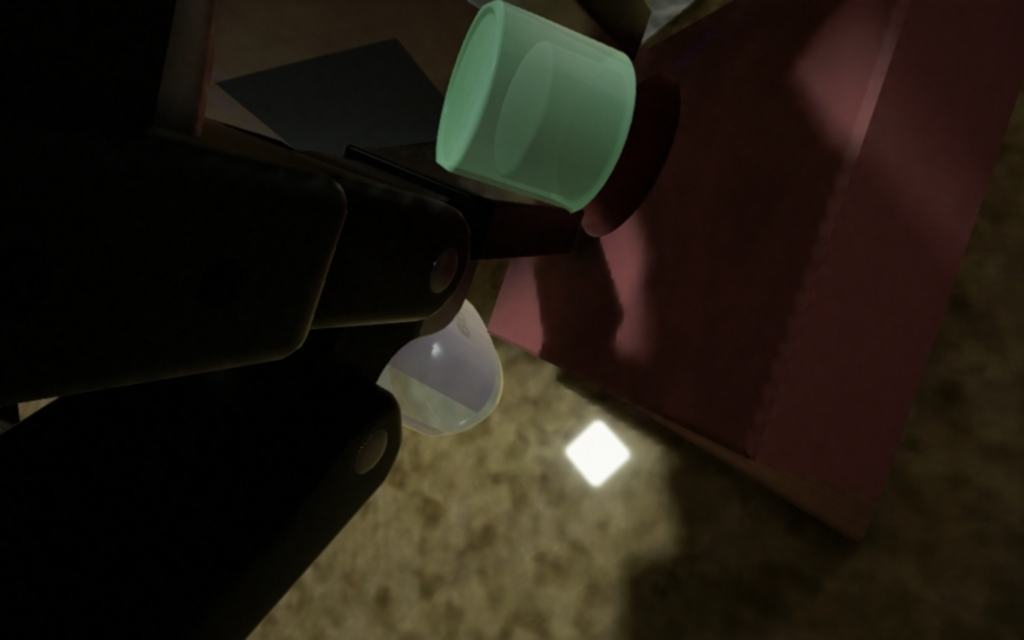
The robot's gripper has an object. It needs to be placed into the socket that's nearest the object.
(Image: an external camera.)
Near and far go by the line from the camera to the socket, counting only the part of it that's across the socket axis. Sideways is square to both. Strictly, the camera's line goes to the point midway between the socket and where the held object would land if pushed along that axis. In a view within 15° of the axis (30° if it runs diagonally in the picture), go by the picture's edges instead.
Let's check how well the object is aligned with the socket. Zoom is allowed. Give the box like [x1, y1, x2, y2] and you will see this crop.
[360, 0, 760, 400]
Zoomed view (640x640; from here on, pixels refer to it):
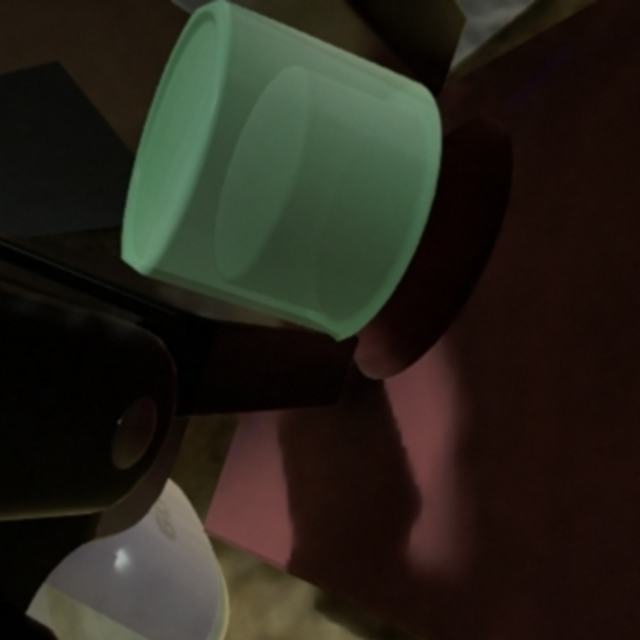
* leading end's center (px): (368, 217)
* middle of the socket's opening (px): (423, 250)
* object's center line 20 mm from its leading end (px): (171, 144)
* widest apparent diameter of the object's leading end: 274 px
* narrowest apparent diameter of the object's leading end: 105 px
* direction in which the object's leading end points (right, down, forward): [0.91, 0.20, 0.37]
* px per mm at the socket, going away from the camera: 4.2
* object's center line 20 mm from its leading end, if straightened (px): (175, 126)
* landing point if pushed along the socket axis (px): (427, 244)

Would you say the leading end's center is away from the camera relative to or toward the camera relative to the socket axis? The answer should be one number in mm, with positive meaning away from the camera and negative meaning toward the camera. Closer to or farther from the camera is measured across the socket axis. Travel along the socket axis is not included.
-0.2

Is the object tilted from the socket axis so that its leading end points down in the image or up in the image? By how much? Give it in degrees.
up, 4°

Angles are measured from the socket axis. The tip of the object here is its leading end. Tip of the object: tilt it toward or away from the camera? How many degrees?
Toward, 3°

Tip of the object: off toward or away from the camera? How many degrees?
Away, 3°
